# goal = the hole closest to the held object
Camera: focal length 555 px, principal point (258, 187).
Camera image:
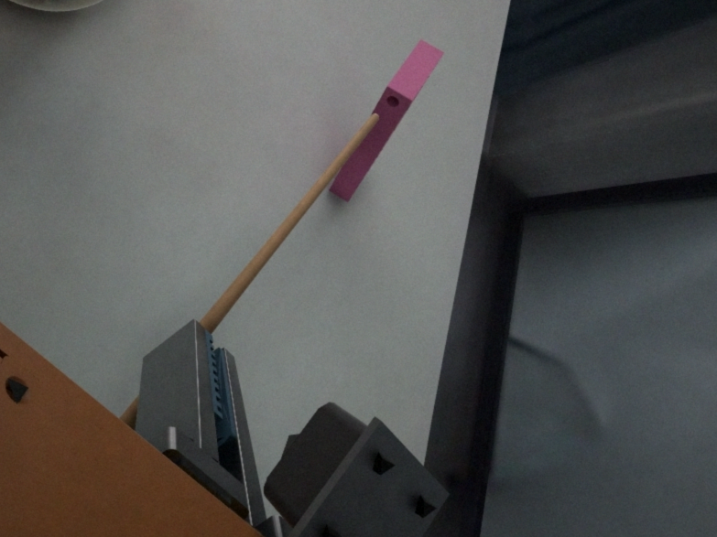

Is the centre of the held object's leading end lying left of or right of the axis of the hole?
Left
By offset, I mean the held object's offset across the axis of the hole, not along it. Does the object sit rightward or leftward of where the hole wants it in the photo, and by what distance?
Leftward, 2.4 mm
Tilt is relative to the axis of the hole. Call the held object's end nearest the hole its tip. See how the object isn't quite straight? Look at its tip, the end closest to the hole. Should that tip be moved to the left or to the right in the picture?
Left
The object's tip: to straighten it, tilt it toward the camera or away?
Away, by 12°.
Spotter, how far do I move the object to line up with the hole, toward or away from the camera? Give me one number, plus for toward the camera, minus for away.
-3.2 mm
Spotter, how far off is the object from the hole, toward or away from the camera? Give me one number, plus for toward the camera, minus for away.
+3.2 mm
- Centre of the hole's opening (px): (392, 101)
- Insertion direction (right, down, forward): [0.52, -0.65, 0.55]
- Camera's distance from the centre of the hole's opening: 26.9 cm
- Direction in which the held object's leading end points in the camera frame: [0.61, -0.70, 0.37]
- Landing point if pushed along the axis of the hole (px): (391, 94)
